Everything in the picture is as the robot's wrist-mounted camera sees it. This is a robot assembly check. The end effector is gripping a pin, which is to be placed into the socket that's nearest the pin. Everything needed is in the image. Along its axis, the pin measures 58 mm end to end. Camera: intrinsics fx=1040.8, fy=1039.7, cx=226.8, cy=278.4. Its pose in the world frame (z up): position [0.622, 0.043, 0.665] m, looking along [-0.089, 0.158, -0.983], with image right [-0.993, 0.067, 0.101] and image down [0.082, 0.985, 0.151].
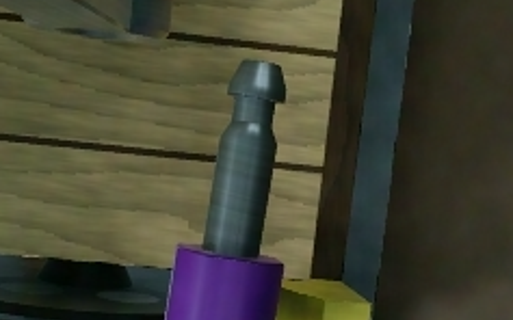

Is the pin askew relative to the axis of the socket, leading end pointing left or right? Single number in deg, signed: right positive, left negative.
3

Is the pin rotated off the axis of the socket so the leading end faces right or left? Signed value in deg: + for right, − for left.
3

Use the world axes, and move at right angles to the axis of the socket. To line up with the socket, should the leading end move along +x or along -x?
+x

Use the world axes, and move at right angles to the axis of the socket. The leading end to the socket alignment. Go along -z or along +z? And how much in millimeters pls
Unclear from this view: somewhere between 13 mm -z and 0 mm. I'd look again from closer, or from another side.

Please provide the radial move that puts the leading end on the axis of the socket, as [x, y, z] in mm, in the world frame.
[16.8, -2.9, -1.6]

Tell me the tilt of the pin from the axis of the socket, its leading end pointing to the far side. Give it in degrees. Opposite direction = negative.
2

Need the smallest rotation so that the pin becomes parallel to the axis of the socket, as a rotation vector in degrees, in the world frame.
[-2, 0, 4]

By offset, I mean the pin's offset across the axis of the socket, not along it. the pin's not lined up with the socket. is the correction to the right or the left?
to the left

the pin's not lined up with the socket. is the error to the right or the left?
to the right

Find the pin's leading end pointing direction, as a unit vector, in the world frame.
[-0.23, -0.97, -0.02]

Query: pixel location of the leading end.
(261, 62)

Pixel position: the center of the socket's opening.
(95, 33)

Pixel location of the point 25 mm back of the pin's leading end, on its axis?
(221, 302)

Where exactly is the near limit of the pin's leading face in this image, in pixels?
(264, 60)

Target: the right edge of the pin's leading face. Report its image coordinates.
(286, 67)

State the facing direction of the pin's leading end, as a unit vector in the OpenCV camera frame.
[0.16, -0.98, -0.11]

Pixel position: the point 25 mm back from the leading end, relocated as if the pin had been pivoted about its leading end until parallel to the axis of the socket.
(235, 302)

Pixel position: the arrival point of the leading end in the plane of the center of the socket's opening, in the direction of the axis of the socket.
(262, 51)

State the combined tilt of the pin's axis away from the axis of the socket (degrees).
4°
